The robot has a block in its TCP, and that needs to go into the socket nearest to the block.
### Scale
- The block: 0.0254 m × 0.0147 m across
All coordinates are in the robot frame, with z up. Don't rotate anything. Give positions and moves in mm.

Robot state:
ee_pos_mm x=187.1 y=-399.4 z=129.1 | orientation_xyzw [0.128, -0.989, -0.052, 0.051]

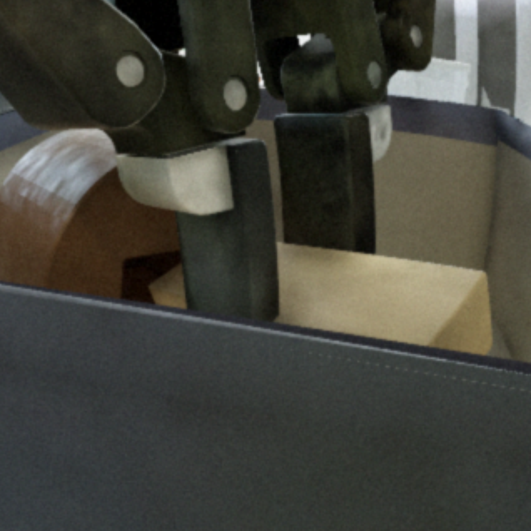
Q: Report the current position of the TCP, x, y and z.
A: x=187.1 y=-399.4 z=129.1
